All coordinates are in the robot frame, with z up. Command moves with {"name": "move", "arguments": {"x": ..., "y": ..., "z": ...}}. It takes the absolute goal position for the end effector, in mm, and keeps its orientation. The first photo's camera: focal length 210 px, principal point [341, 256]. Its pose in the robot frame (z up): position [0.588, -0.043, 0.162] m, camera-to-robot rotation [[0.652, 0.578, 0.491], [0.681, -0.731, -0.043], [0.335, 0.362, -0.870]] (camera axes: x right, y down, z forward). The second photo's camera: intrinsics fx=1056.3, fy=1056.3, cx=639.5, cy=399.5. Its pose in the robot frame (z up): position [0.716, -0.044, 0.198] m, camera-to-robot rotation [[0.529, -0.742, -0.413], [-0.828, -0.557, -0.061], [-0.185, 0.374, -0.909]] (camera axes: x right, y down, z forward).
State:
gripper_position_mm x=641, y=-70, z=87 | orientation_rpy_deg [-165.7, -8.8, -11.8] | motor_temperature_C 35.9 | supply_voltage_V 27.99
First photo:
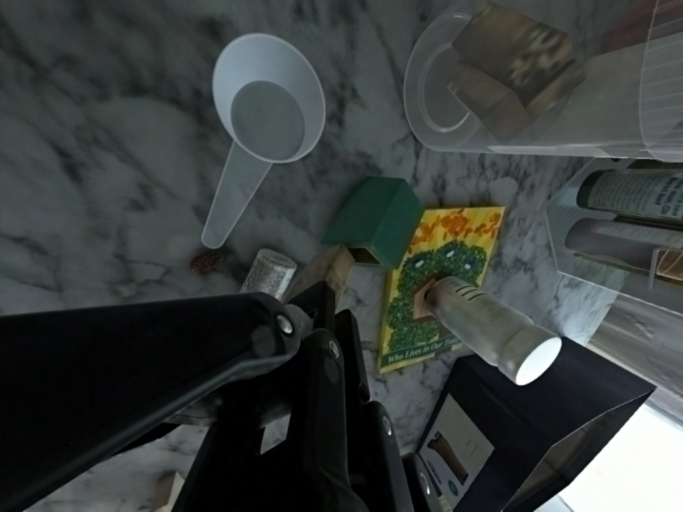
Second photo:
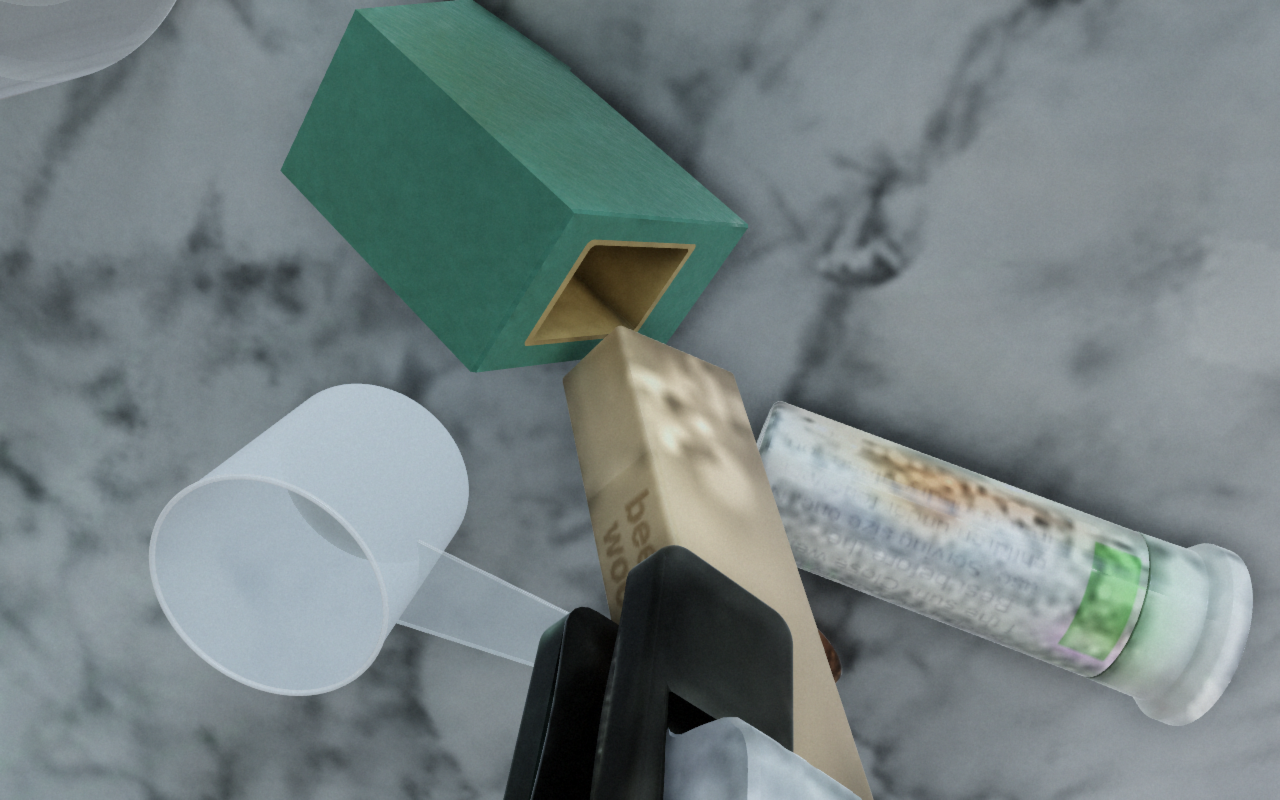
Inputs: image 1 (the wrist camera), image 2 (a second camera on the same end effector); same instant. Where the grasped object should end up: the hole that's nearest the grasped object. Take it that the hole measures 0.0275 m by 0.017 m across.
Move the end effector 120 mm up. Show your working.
Now at x=641, y=-70, z=87
Move by x=0, y=0, z=120
x: 641 + 0 = 641
y: -70 + 0 = -70
z: 87 + 120 = 207
=> {"name": "move", "arguments": {"x": 641, "y": -70, "z": 207}}
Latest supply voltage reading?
27.99 V
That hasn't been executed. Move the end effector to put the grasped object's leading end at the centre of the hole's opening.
{"name": "move", "arguments": {"x": 651, "y": -58, "z": 91}}
